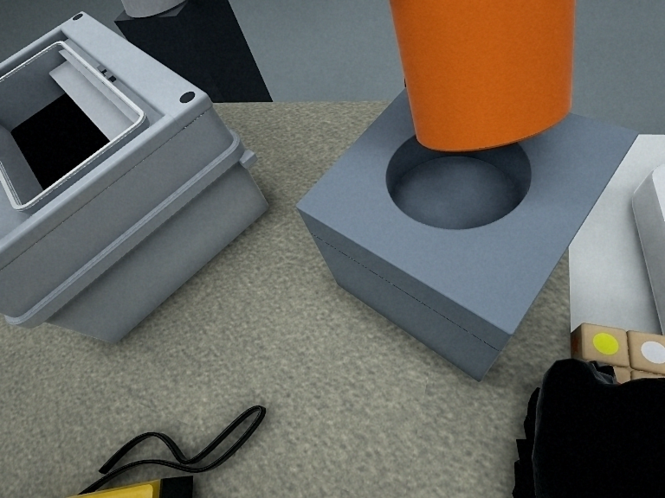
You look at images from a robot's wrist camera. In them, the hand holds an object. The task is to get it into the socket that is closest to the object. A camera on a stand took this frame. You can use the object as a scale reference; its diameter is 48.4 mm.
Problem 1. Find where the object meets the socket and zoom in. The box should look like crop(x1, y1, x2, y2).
crop(330, 0, 640, 310)
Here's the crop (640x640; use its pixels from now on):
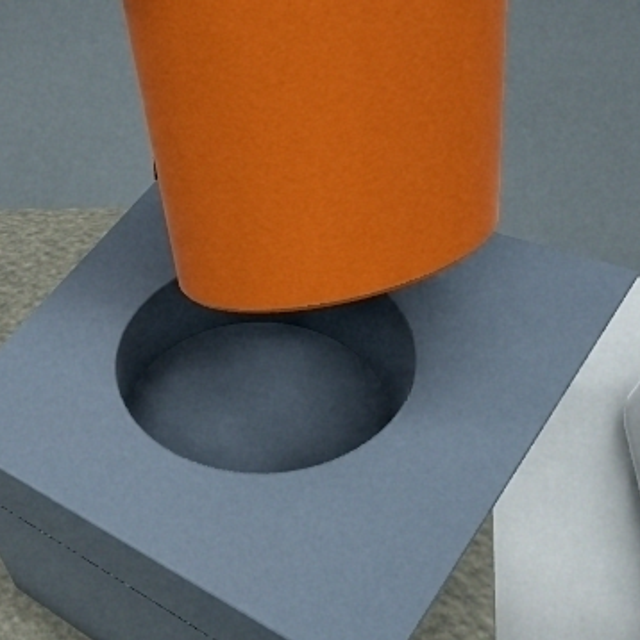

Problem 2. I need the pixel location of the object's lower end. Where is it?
[325, 249]

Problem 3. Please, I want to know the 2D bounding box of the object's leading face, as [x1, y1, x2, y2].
[179, 192, 498, 314]

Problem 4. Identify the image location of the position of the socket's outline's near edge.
[239, 472]

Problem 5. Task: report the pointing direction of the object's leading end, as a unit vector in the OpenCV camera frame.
[0.32, 0.79, 0.53]

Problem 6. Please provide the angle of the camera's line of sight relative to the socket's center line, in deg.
41°

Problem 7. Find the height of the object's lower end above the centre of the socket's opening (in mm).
17 mm

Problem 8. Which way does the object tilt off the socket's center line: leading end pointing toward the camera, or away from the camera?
Toward

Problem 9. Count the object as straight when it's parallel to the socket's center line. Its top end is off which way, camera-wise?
Away from the camera.

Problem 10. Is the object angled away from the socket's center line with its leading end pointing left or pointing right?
Right

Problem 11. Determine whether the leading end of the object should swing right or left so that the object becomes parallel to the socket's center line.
Left

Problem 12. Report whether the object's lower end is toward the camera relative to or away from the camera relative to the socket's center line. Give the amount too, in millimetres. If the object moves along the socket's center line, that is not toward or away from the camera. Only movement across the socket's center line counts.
Away, 9 mm

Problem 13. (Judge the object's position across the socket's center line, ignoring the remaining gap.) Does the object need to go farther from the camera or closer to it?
Closer to the camera, by 9 mm.
